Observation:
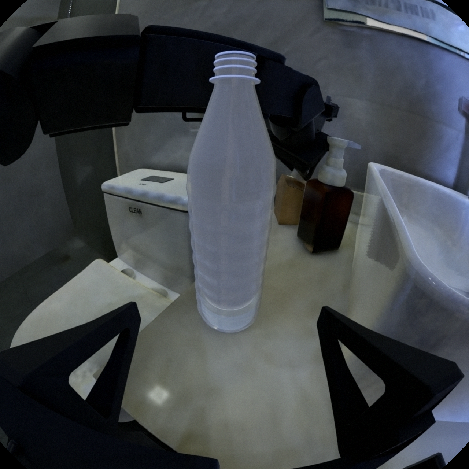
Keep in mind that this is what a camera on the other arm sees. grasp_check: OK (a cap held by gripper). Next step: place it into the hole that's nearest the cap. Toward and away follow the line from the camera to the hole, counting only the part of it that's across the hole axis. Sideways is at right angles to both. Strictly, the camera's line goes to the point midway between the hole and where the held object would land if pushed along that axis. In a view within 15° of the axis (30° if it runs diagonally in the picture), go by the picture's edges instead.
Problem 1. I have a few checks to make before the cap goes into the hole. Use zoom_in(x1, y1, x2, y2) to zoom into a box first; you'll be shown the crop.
zoom_in(230, 140, 330, 240)
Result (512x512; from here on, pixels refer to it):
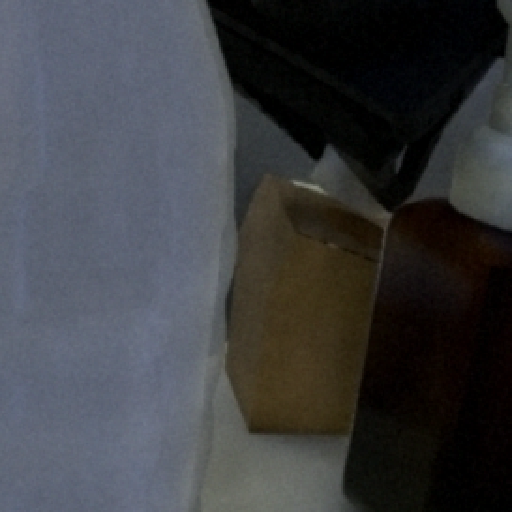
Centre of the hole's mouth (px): (363, 230)
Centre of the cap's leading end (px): (346, 196)
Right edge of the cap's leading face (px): (382, 217)
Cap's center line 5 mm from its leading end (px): (352, 185)
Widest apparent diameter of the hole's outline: 94 px
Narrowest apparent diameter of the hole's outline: 24 px
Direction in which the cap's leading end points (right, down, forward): [-0.37, 0.77, 0.52]
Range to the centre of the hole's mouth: 41.1 cm
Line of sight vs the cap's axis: 80 deg
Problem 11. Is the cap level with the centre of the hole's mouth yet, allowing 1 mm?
No
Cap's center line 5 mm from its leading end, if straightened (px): (352, 185)
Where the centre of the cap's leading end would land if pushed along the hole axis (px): (339, 211)
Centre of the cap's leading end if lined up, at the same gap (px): (371, 215)
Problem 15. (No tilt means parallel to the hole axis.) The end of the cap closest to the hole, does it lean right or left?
It leans left.
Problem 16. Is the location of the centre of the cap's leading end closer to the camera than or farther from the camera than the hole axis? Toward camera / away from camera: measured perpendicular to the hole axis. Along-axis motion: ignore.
Farther
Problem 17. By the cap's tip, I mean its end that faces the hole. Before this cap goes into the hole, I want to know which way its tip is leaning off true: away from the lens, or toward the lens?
Toward the lens
